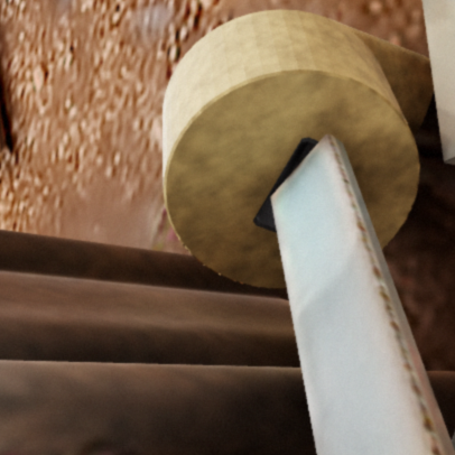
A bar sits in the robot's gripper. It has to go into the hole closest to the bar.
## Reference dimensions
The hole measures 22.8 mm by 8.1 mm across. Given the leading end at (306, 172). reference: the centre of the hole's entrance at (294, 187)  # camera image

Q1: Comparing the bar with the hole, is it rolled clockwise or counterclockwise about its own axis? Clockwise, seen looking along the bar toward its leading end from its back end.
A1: Clockwise
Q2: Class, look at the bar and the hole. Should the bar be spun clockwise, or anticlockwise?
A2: anticlockwise
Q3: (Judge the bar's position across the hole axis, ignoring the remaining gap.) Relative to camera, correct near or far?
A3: Far
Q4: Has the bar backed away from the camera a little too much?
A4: No
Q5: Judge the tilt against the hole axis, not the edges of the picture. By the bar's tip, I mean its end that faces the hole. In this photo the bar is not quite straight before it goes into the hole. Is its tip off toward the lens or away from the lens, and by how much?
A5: Away from the lens, 5°
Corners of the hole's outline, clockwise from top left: (303, 139), (335, 152), (286, 232), (254, 220)
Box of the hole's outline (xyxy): [254, 139, 335, 232]
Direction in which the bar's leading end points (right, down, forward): [-0.15, -0.37, 0.92]
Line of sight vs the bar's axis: 28°
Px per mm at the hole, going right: 4.5
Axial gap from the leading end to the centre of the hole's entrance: 4.3 mm
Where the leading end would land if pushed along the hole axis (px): (304, 161)
